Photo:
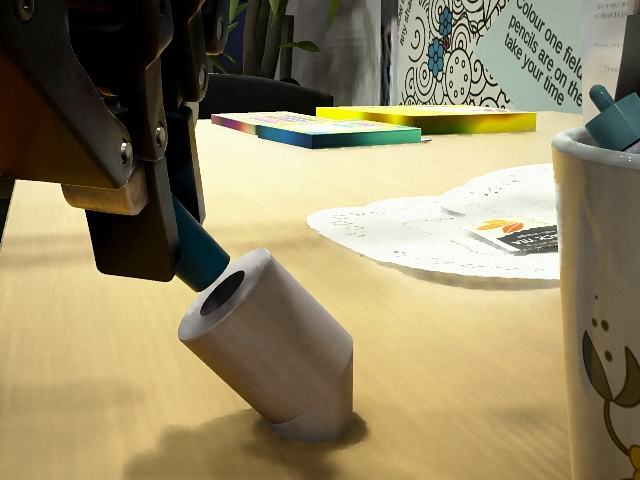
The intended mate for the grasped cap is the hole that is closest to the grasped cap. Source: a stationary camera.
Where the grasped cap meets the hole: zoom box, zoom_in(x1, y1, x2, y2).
zoom_in(170, 200, 310, 340)
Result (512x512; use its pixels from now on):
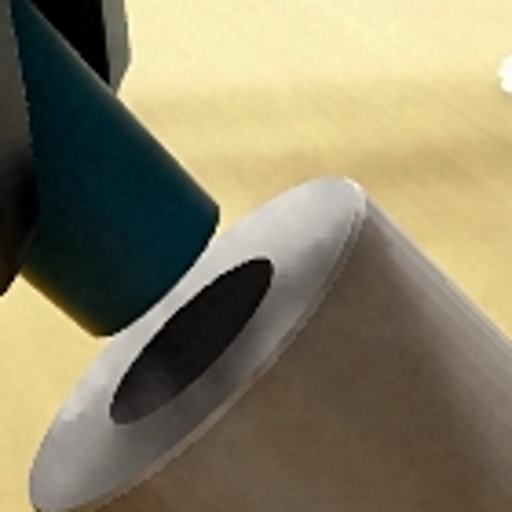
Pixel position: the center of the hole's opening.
[190, 339]
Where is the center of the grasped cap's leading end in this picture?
[158, 273]
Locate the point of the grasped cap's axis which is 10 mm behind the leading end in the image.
[64, 184]
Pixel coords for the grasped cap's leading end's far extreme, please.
[142, 258]
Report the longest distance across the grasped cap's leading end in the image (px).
184 px
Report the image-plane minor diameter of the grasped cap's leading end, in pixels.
44 px
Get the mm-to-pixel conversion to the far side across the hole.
3.7
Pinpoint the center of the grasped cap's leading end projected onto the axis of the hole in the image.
[139, 289]
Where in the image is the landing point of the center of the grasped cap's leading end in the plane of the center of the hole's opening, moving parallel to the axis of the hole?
[210, 323]
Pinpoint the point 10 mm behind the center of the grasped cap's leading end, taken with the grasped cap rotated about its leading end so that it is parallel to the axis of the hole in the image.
[65, 183]
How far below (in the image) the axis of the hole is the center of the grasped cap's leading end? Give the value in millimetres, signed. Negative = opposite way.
-1.9
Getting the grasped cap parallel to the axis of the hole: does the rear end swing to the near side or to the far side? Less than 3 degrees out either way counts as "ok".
ok
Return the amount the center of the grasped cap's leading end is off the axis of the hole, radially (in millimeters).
2.0 mm
